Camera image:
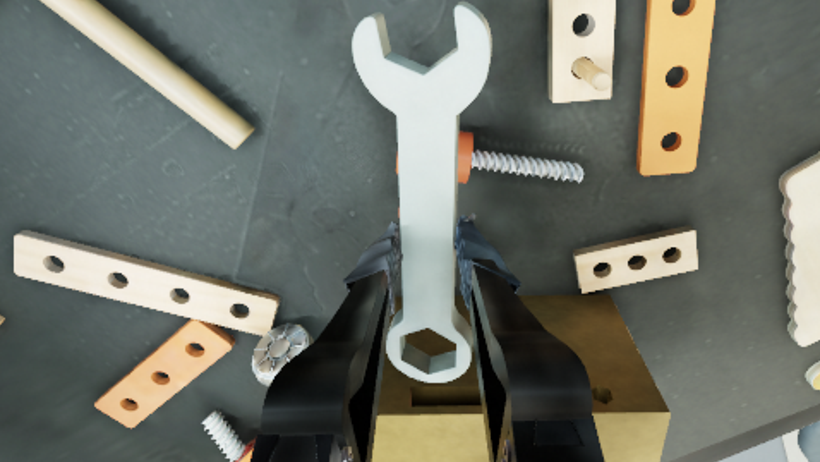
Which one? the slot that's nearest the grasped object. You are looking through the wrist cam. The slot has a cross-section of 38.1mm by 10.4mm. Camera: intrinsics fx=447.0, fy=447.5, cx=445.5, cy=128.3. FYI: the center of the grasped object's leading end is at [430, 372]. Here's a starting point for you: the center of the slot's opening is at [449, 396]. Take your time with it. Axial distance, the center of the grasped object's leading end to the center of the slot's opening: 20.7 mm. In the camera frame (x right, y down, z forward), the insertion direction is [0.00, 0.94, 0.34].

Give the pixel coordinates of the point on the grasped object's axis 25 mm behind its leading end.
[429, 332]
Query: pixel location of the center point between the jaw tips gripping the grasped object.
[428, 224]
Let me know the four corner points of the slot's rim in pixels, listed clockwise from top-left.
[410, 386], [488, 386], [490, 405], [409, 406]
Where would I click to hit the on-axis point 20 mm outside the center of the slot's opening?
[449, 364]
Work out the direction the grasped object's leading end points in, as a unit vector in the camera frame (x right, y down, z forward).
[-0.01, 0.92, 0.39]
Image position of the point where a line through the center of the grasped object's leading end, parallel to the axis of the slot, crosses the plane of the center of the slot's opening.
[430, 406]
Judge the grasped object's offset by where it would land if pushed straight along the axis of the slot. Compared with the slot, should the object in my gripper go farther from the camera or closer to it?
It should go farther from the camera.
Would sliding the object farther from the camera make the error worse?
No
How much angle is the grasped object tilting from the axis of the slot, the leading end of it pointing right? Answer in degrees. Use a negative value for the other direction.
0
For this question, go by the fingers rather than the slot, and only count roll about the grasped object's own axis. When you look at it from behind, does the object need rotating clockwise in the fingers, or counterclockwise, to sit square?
counterclockwise
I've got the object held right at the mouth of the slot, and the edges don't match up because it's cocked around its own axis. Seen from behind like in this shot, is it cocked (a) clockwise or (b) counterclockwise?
a
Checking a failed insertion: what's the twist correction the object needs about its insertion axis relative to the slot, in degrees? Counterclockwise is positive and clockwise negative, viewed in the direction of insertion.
9°
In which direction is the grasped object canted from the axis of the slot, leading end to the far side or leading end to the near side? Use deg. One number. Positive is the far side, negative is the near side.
3
